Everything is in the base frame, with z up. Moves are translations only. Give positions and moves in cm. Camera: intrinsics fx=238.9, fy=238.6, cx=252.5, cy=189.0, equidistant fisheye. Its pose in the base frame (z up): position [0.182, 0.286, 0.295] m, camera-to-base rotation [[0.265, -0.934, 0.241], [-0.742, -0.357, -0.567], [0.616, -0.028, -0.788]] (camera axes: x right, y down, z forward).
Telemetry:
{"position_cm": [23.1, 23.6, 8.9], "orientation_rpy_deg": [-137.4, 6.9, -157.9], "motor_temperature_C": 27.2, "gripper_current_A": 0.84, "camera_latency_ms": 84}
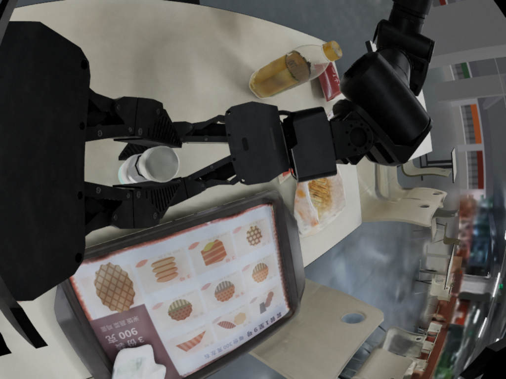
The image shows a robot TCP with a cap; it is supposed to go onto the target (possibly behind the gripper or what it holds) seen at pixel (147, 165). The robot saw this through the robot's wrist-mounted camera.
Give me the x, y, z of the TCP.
[23.1, 23.6, 8.9]
